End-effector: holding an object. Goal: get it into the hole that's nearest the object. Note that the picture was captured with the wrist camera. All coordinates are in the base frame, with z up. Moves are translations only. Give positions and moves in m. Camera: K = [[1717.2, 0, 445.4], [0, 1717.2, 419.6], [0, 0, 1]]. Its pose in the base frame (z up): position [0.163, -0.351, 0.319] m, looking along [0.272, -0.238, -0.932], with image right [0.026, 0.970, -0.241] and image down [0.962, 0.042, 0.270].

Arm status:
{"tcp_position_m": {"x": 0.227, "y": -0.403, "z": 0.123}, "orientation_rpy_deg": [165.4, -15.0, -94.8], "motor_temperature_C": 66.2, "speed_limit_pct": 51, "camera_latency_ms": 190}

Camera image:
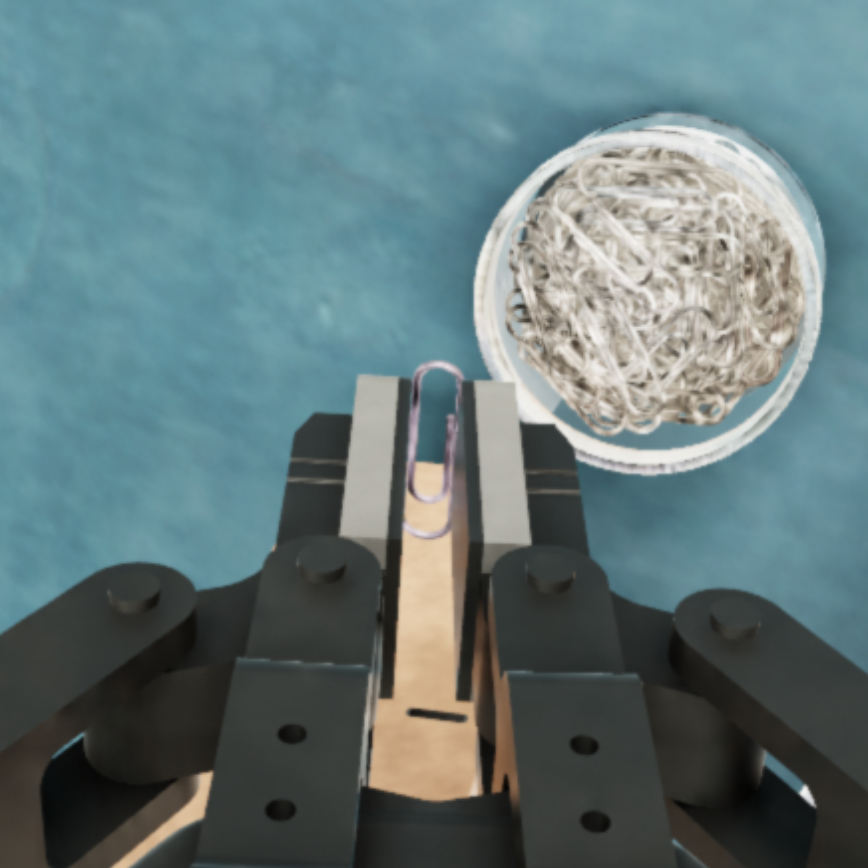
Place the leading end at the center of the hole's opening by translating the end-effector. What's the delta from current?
{"x": 0.032, "y": -0.002, "z": -0.013}
